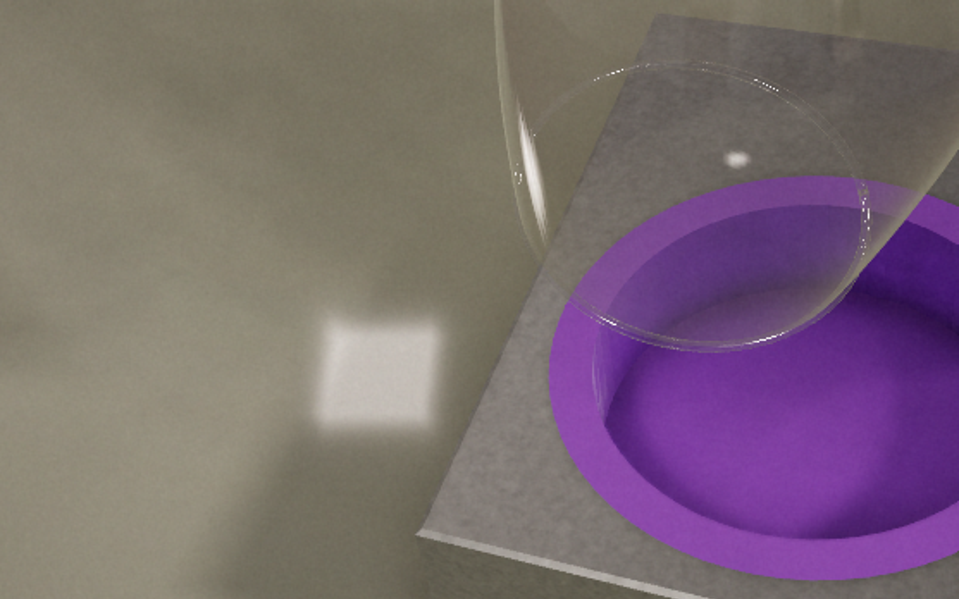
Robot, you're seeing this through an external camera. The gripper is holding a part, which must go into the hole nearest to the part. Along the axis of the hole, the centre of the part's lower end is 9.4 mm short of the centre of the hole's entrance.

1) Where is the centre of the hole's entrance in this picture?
[809, 359]
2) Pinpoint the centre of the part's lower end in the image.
[690, 201]
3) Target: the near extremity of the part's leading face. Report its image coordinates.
[686, 353]
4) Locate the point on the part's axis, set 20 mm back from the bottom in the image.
[717, 104]
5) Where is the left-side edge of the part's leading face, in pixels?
[511, 186]
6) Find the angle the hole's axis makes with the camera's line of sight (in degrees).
39.8
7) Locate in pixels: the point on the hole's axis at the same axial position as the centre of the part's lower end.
[809, 310]
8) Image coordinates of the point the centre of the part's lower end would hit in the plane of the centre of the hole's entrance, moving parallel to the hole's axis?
[693, 250]
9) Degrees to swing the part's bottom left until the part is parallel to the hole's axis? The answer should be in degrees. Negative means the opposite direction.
-11.8
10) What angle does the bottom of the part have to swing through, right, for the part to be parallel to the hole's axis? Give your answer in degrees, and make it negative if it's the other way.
11.8
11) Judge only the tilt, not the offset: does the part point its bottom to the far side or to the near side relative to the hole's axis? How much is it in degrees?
8.1° to the far side
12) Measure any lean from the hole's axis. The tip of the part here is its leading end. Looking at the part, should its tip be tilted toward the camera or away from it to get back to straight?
toward
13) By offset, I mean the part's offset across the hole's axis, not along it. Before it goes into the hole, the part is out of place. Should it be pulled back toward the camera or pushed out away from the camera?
Pulled back
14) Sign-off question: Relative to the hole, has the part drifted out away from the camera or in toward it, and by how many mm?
Out away from the camera, 19.8 mm
